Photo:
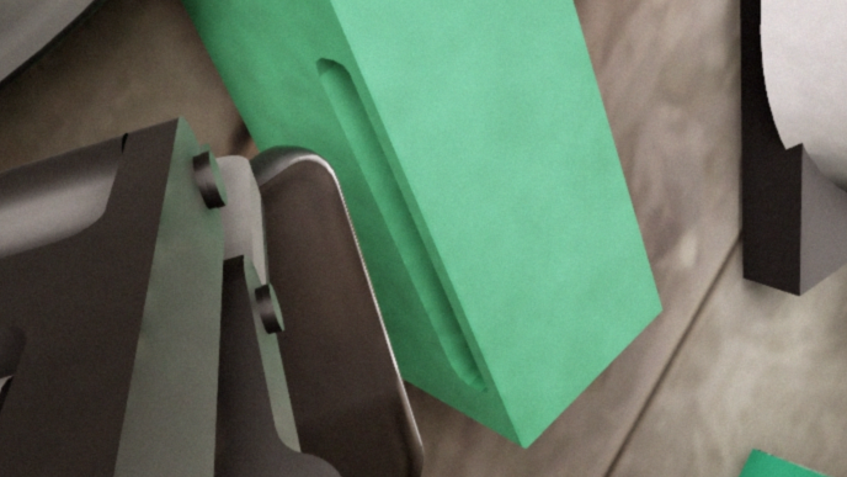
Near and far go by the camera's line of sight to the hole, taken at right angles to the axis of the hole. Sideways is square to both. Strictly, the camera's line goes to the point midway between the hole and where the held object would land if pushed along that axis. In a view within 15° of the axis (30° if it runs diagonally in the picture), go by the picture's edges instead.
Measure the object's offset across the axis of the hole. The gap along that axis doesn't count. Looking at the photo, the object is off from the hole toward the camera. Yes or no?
No

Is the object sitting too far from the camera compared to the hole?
Yes

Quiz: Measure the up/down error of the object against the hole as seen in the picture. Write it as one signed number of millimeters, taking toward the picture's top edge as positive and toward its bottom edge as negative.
-5.1 mm

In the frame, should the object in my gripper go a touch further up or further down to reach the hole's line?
up

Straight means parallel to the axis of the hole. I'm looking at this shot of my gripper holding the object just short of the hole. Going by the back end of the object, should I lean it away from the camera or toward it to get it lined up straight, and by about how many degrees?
Away from the camera, 13°

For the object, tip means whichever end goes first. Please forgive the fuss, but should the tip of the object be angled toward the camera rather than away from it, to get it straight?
Yes

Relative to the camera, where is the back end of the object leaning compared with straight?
Toward the camera
